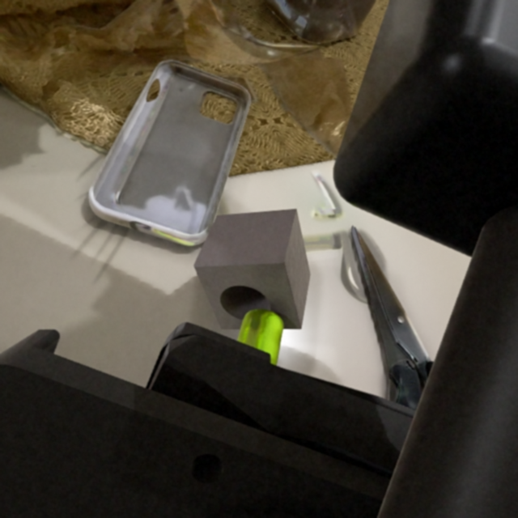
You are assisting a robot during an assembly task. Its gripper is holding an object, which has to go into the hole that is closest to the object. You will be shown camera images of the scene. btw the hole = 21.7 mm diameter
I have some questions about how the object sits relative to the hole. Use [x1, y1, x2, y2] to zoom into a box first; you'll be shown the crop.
[200, 240, 360, 400]
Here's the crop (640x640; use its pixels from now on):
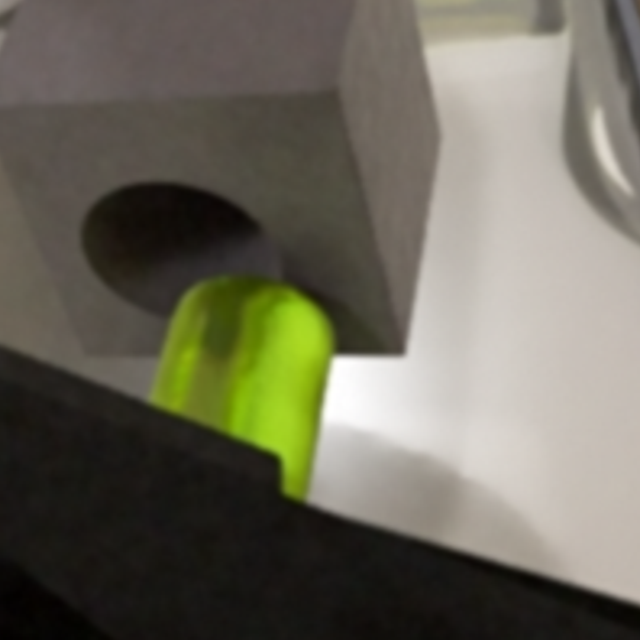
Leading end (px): x=256, y=324
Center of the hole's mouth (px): x=179, y=255
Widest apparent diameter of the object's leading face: 161 px
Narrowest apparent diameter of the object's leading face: 104 px
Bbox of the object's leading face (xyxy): [178, 268, 336, 377]
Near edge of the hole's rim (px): x=196, y=186
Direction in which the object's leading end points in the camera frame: [0.19, -0.65, 0.74]
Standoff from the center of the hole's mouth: 3 mm
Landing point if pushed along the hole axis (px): x=262, y=301
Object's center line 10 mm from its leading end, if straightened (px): x=238, y=399

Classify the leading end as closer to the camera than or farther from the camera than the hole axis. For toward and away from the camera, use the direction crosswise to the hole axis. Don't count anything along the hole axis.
Farther

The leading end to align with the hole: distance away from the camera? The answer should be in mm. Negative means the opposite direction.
-4

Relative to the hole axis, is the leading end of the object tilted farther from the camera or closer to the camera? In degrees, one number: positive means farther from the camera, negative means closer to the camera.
+1

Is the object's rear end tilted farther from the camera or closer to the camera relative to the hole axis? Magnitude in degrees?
Closer, 1°
